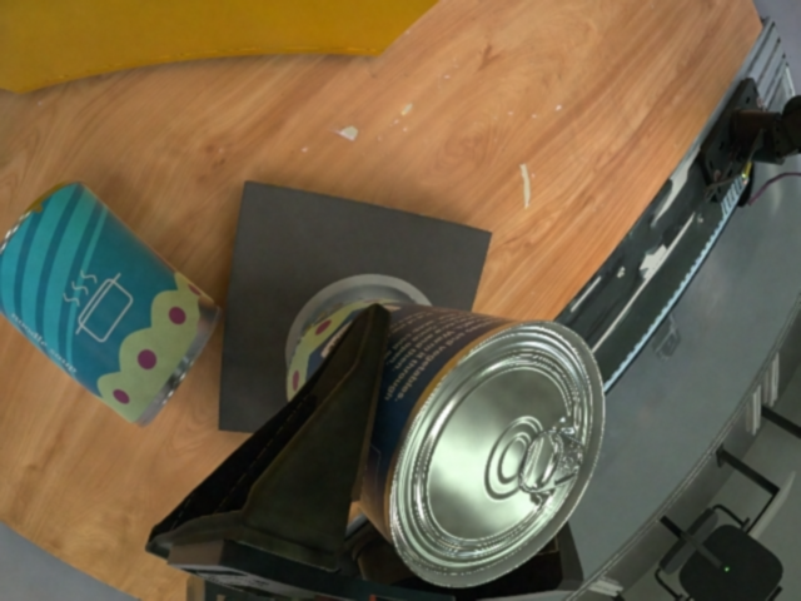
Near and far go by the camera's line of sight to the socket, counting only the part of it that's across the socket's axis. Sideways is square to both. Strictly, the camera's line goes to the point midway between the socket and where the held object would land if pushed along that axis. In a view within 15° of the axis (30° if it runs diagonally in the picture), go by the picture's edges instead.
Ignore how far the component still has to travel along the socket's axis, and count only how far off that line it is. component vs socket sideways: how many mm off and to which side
7 mm, left

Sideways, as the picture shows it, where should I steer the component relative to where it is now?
Further right

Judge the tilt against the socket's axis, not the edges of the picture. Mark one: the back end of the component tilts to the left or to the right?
right

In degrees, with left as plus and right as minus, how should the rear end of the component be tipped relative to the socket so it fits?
+15°

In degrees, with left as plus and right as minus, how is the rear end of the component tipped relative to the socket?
-15°

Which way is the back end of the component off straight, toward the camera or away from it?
Toward the camera, by 7°.

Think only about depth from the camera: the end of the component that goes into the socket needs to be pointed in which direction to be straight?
Toward the camera

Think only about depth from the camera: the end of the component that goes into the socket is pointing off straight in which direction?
Away from the camera

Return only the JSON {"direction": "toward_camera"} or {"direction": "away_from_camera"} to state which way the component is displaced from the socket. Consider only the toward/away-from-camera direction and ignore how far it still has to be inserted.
{"direction": "toward_camera"}

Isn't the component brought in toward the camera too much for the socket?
Yes

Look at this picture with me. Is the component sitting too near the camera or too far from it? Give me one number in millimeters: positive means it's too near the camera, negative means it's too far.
+7 mm
